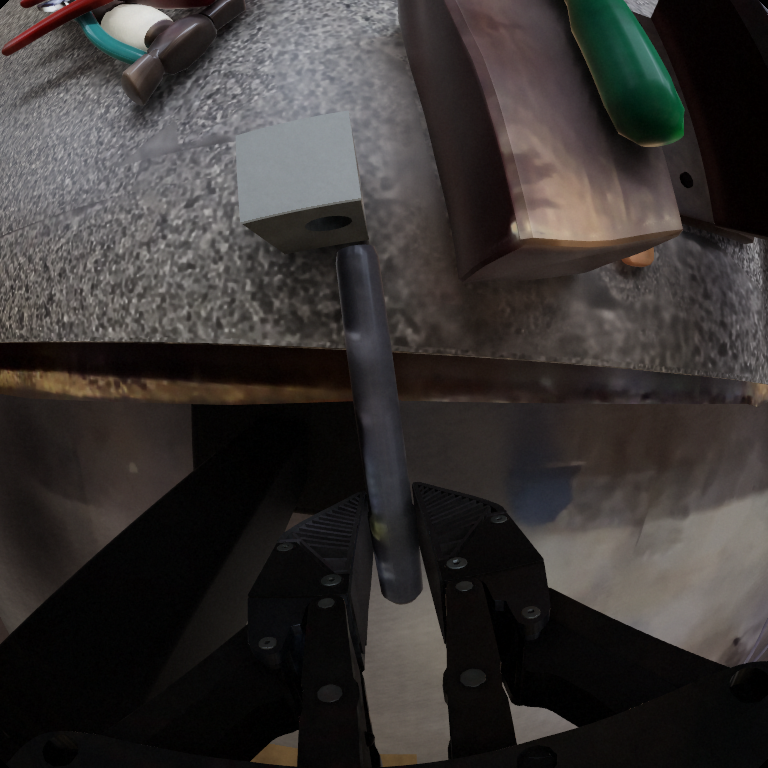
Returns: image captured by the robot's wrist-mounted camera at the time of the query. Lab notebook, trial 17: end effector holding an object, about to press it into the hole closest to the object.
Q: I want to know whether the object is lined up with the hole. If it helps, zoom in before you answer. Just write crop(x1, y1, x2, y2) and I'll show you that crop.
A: crop(200, 130, 500, 430)
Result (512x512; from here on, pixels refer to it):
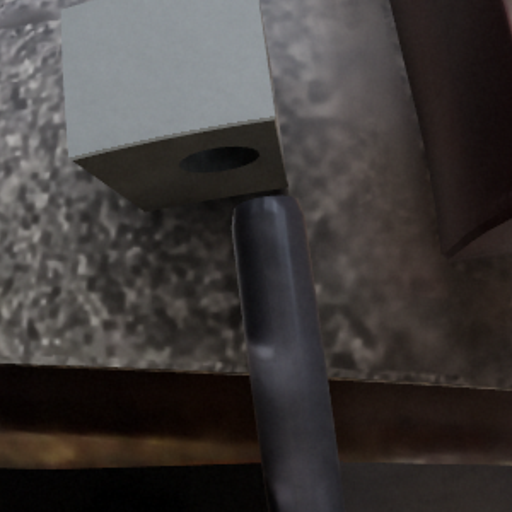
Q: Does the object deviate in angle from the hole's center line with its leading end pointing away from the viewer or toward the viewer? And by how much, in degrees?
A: Away, 4°
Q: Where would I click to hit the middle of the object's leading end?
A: (266, 205)
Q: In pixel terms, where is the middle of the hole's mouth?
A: (219, 160)
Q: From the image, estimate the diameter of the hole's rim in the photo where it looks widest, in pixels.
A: 82 px
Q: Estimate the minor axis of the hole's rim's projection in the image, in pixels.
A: 24 px
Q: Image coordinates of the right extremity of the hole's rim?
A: (260, 154)
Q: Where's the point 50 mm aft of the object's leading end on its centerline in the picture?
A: (296, 435)
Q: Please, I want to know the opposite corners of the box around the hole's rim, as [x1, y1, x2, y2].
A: [178, 146, 259, 172]
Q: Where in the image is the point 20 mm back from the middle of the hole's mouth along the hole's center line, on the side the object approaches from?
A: (230, 247)
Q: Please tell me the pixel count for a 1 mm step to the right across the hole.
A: 4.6
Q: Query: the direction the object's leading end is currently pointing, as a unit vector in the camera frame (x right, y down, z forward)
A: [-0.13, -0.99, -0.08]
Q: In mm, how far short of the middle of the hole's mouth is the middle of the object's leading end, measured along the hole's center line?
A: 11.9 mm
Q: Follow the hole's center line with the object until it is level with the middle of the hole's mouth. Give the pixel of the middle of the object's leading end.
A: (259, 153)
